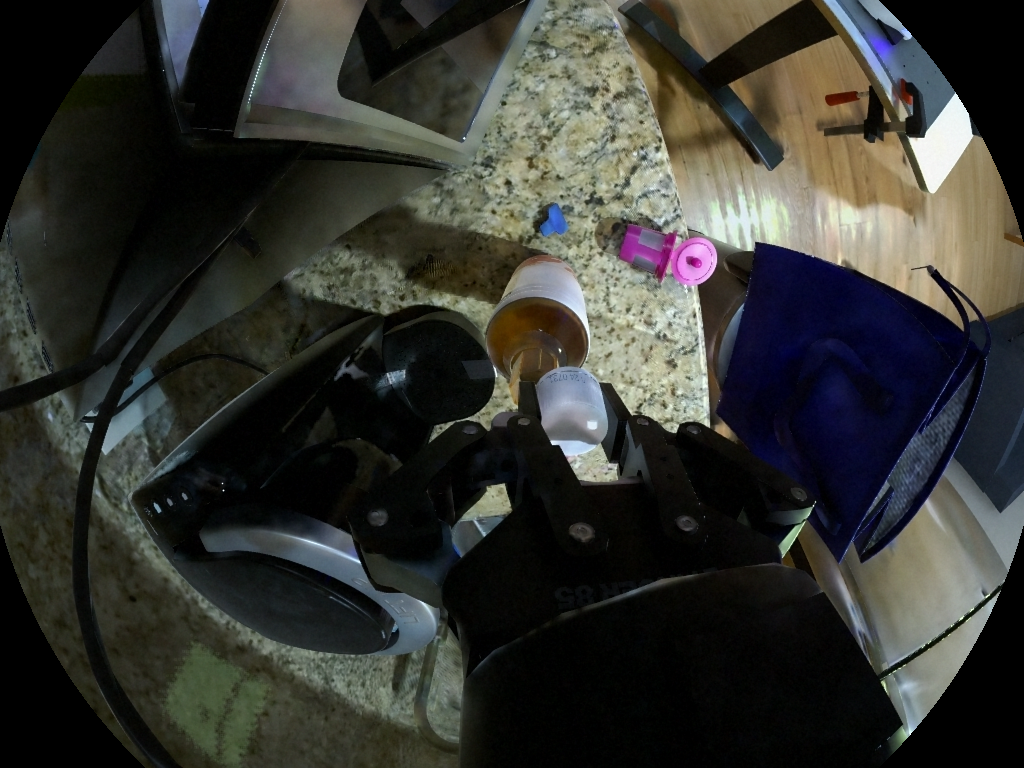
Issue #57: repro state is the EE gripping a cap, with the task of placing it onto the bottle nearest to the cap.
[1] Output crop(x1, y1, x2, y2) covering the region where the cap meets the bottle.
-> crop(470, 290, 640, 460)
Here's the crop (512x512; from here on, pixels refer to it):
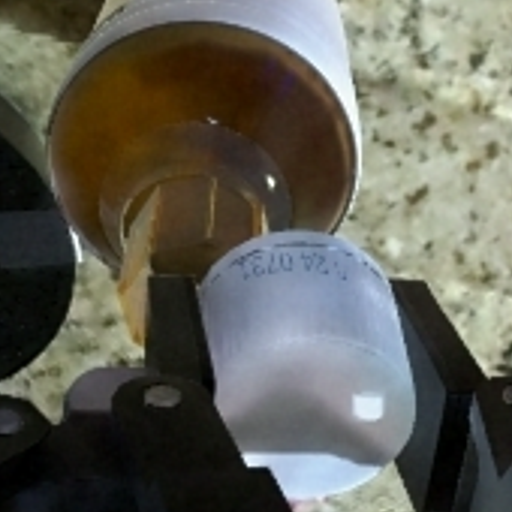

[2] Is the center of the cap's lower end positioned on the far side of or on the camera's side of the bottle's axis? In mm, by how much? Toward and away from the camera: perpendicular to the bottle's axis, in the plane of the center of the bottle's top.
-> camera's side, 4.8 mm

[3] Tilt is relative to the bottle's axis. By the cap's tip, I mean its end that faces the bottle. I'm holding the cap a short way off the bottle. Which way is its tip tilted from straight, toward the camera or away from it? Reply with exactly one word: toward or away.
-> toward

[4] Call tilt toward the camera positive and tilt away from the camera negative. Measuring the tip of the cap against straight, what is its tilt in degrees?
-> +6°
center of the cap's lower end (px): (293, 315)
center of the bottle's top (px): (196, 304)
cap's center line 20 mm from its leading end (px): (302, 404)
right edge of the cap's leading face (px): (394, 316)
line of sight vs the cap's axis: 38 degrees
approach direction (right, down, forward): [0.11, -0.50, 0.86]
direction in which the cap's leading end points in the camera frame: [0.06, -0.58, 0.81]
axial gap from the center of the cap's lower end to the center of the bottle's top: 10.0 mm
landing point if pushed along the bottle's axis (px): (292, 282)
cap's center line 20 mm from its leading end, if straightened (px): (296, 393)
